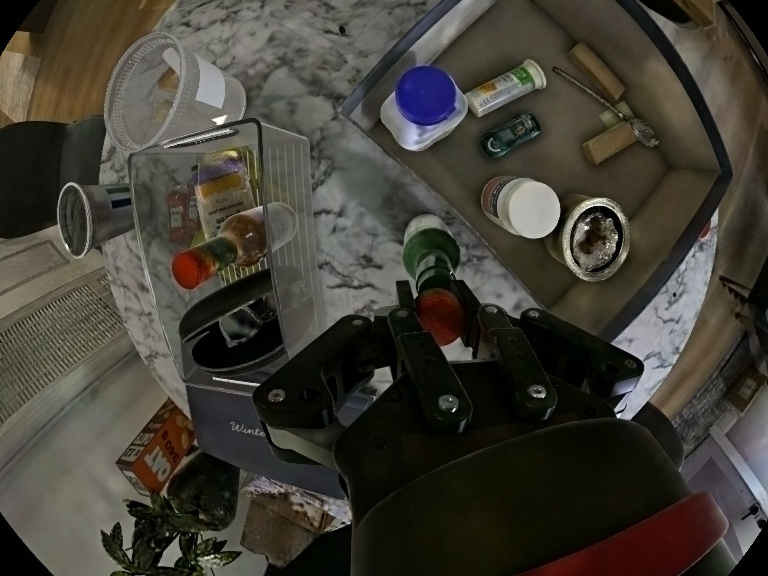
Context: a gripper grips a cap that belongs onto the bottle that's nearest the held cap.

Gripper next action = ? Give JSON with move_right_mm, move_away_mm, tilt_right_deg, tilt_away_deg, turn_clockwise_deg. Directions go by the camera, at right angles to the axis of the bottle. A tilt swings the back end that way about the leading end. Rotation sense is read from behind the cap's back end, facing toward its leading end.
{"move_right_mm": 3.2, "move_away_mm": -0.9, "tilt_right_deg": -8, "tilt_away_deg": -4, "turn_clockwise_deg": 0}
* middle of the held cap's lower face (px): (434, 310)
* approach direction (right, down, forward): [0.10, -0.35, 0.93]
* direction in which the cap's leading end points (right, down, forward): [-0.05, -0.39, 0.92]
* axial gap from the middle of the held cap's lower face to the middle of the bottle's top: 20.3 mm
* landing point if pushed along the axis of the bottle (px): (432, 295)
